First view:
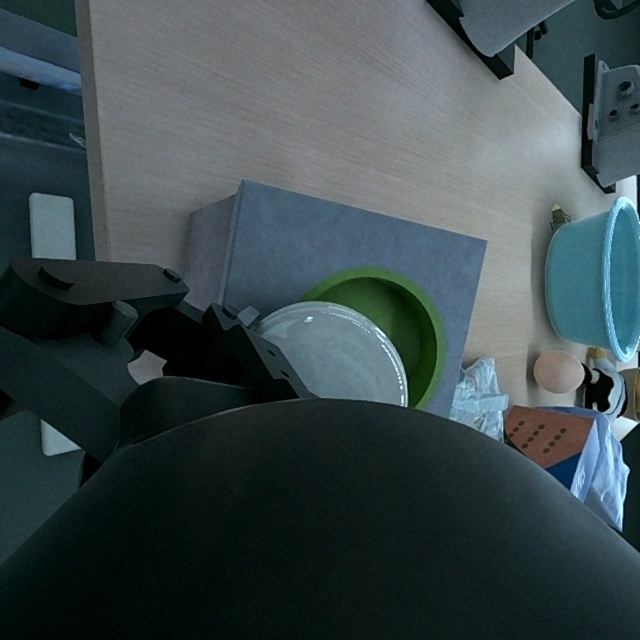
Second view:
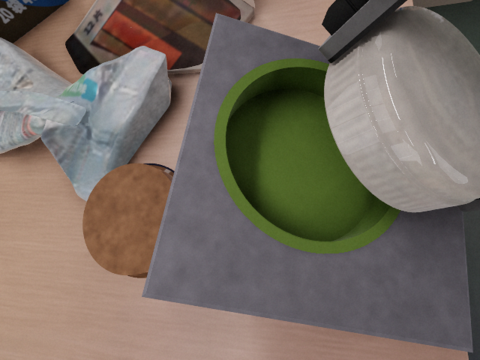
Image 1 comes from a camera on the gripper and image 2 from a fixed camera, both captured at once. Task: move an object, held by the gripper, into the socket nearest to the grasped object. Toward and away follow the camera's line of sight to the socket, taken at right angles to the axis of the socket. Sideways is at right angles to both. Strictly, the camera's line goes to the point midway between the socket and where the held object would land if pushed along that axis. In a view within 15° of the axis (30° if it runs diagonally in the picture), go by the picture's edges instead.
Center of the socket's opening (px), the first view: (365, 357)
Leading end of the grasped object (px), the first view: (315, 384)
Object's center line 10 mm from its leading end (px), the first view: (316, 391)
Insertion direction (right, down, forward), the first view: [-0.27, -0.13, 0.95]
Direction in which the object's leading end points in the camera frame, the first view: [-0.02, -0.13, 0.99]
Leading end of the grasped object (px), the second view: (392, 123)
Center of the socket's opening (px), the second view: (317, 146)
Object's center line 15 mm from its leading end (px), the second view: (431, 105)
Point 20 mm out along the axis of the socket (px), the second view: (344, 123)
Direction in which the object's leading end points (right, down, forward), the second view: [-0.45, 0.26, 0.85]
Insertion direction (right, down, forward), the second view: [-0.21, 0.29, 0.93]
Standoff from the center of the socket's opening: 11 mm
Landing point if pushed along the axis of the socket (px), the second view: (374, 135)
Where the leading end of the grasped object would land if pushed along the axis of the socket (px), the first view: (309, 377)
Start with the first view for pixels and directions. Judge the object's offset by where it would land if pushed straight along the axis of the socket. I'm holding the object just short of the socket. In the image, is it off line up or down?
down
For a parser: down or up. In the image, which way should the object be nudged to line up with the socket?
up
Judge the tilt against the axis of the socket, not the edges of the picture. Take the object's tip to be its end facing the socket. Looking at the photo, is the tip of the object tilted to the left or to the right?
To the right.
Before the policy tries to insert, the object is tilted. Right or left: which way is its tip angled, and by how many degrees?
Right, 15 degrees
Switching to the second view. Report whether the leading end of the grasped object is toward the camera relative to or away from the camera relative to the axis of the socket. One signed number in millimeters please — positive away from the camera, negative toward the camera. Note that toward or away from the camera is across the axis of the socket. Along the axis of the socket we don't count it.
+26
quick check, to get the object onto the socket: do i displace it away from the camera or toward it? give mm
toward the camera, 26 mm
